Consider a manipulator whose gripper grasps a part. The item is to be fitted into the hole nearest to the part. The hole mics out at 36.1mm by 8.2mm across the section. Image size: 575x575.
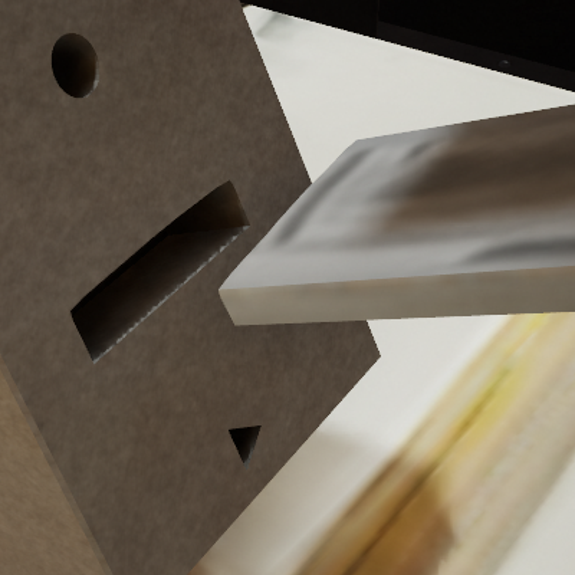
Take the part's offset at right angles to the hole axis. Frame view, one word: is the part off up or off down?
up
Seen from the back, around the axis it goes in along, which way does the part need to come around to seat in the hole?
Clockwise
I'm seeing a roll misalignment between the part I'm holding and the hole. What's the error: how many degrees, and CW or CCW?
5° CCW
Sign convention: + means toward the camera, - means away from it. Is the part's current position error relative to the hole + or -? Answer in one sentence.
The error is +.
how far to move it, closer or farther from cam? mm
farther, 1.7 mm
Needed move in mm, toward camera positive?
-1.7 mm
